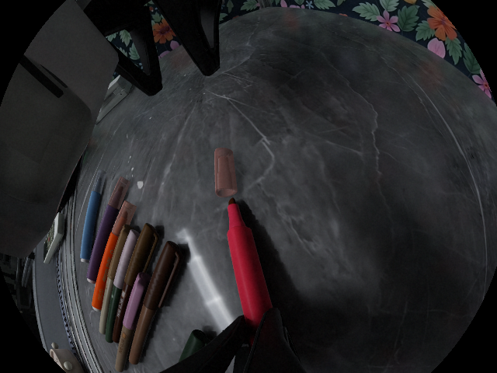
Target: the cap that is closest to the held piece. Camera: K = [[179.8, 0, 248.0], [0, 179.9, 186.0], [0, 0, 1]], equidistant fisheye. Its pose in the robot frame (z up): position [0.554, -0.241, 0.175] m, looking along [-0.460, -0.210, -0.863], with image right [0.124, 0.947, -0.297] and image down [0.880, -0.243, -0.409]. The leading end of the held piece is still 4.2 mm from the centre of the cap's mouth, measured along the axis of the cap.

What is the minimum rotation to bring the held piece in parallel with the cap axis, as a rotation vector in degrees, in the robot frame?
[0, 11, -10]
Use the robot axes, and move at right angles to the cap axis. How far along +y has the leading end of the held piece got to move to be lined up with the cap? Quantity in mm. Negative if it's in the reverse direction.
-3
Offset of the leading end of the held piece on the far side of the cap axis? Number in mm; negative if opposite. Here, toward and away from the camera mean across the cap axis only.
0
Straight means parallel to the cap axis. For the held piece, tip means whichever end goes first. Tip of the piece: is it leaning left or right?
Left.
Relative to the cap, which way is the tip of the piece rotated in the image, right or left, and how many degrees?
Left, 5 degrees
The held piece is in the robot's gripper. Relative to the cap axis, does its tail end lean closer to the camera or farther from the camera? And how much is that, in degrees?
14 degrees closer
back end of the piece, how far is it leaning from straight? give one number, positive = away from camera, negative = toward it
-14°
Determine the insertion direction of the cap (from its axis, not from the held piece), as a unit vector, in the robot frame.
[-1.00, 0.00, 0.01]
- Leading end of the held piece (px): [231, 197]
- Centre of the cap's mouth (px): [225, 192]
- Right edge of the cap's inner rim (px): [233, 192]
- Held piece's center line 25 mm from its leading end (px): [238, 229]
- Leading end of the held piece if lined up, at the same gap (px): [226, 198]
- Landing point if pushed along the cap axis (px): [231, 192]
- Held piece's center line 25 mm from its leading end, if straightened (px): [235, 233]
